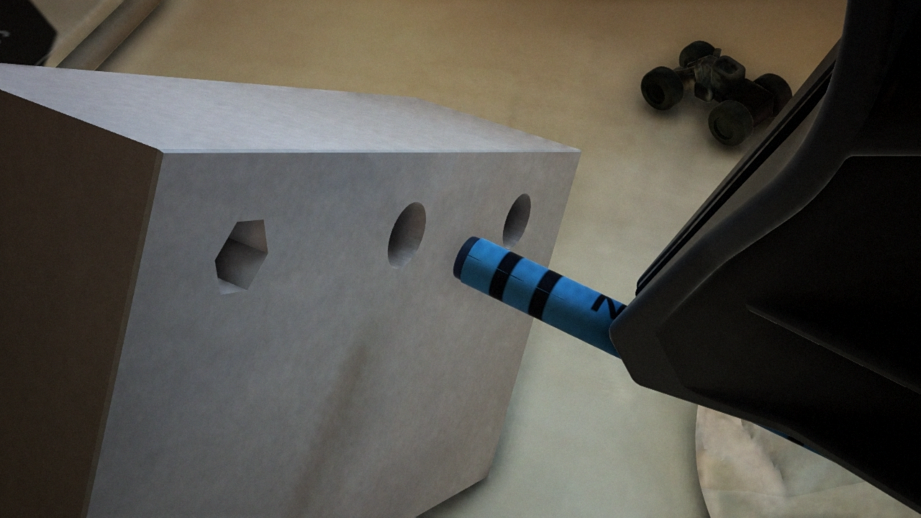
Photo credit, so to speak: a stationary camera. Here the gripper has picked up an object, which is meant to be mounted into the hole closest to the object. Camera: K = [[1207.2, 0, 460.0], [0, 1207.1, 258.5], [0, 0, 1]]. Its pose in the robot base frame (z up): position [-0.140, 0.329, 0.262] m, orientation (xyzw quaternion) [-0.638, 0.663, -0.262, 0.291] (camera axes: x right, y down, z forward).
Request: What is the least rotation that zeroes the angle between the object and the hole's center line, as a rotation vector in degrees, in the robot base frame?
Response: [-7, 4, -1]
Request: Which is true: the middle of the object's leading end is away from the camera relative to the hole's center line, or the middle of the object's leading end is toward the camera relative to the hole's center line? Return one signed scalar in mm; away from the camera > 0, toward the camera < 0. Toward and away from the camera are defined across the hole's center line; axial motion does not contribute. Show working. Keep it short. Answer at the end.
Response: Leading end at [463, 256], hole at [407, 235]
Gap along the axis ≈ 10.8 mm
Pushed straight in, it lands at [406, 234]
Its miss has a component of 0.7 px toward the camera
Scale that way ≈ 2.7 px/mm
Offset = 0.7 / 2.7 = 0.3 mm
Answer: -0.3
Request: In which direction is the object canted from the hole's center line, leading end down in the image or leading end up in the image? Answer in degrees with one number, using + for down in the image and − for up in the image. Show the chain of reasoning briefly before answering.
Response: Leading end at [463, 256]
20 mm back along its center line: [574, 308]
If it were straight, that would be at [574, 297]
The difference has a component of 10.5 px down in the image
At about 6.45 px/mm, that's 10.5 / 6.45 = 1.6 mm
Its tail end leans asin(1.6 / 20) = 5° that way, so its leading end points up in the image
Answer: -5
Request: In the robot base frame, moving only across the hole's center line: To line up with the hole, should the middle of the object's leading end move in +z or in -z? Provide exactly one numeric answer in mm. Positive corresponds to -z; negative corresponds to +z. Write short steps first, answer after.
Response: Move down in the image ≈ 0.1 mm, along [-0.64, 0.40, -0.66]
Move away from the camera ≈ 0.3 mm, along [0.56, -0.34, -0.75]
z: 0.1 × -0.66 + 0.3 × -0.75 = -0.3 mm
Answer: +0.3
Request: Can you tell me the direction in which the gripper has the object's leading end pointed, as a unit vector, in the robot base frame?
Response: [0.51, 0.85, 0.14]
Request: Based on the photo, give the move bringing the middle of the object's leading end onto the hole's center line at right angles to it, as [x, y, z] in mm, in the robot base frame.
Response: [0.1, -0.1, -0.2]
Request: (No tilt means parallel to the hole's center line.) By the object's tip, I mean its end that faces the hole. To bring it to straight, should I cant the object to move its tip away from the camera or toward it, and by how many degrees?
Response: Tip away from the camera, 7°
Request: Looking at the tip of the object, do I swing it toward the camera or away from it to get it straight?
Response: Away
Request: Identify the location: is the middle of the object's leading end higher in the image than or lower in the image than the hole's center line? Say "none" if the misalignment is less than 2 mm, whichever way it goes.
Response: none
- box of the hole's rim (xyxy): [387, 201, 425, 268]
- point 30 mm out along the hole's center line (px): [570, 296]
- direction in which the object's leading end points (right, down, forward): [-0.86, -0.41, 0.29]
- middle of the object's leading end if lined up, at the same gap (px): [463, 256]
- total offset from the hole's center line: 0.3 mm
